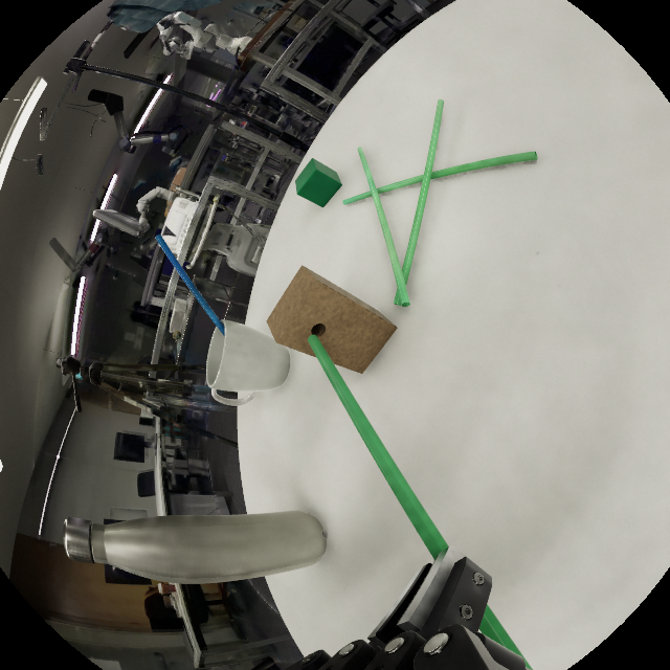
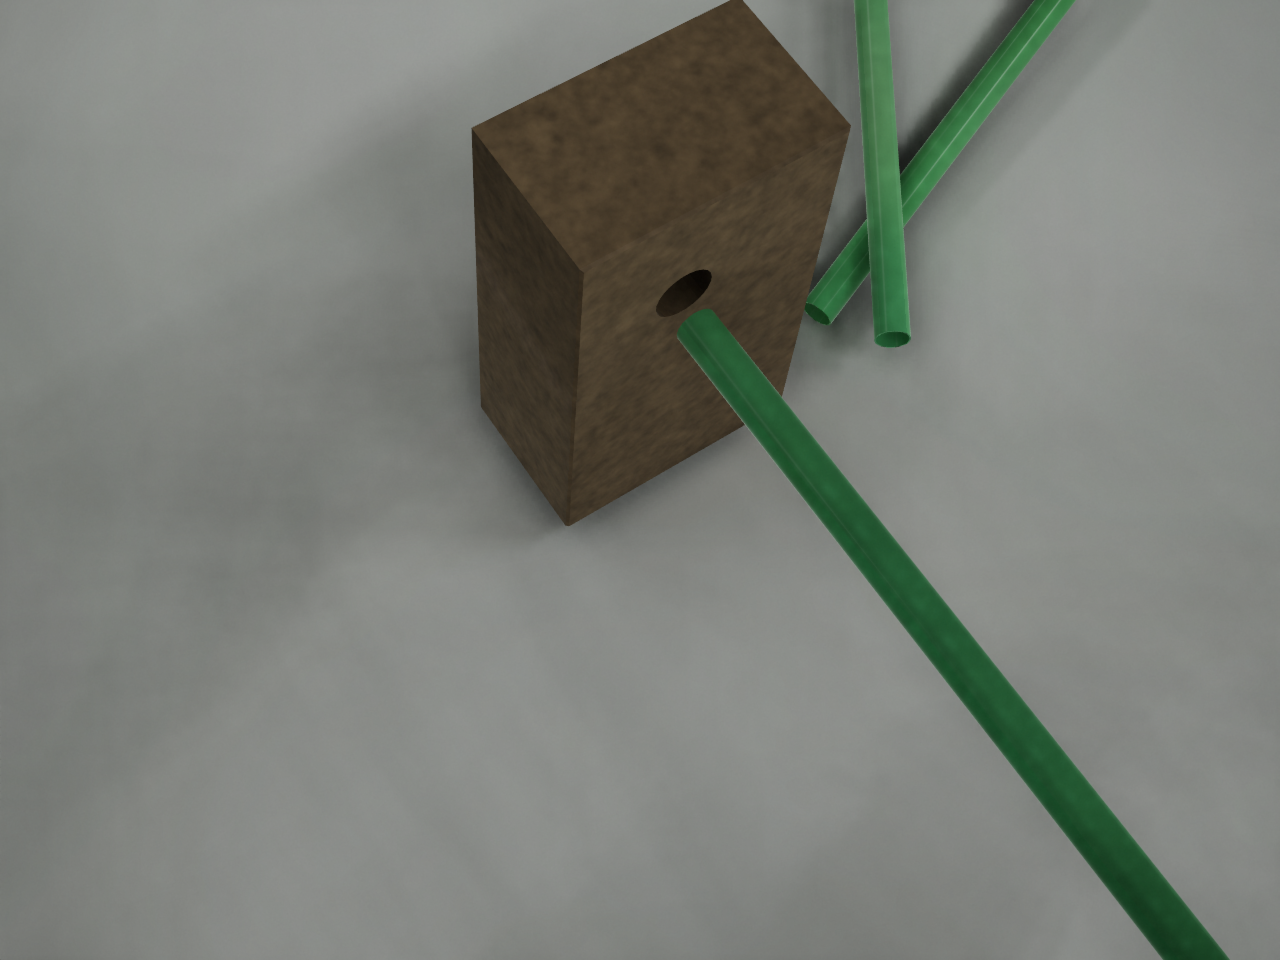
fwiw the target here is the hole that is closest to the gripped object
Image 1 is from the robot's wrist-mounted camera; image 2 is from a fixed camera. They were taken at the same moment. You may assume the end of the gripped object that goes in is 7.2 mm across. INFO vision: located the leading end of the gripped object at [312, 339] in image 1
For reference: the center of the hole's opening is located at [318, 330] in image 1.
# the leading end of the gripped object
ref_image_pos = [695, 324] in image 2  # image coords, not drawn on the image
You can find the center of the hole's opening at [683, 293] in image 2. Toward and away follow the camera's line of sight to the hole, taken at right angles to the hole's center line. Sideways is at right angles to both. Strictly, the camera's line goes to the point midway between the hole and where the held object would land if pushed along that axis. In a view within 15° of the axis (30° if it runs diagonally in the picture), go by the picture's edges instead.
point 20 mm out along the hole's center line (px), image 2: [753, 381]
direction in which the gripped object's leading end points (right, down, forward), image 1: [-0.37, -0.52, 0.78]
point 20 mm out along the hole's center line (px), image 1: [329, 345]
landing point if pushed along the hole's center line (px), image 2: [664, 284]
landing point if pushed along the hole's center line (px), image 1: [308, 332]

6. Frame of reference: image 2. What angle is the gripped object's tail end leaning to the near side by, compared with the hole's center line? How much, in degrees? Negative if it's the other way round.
3

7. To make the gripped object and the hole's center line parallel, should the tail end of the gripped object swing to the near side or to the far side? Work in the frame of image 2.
far side
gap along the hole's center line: 9 mm
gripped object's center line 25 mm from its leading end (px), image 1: [325, 360]

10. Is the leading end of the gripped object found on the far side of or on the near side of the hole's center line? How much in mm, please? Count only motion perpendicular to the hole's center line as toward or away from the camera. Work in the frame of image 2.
8 mm to the near side
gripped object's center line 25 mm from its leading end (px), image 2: [784, 437]
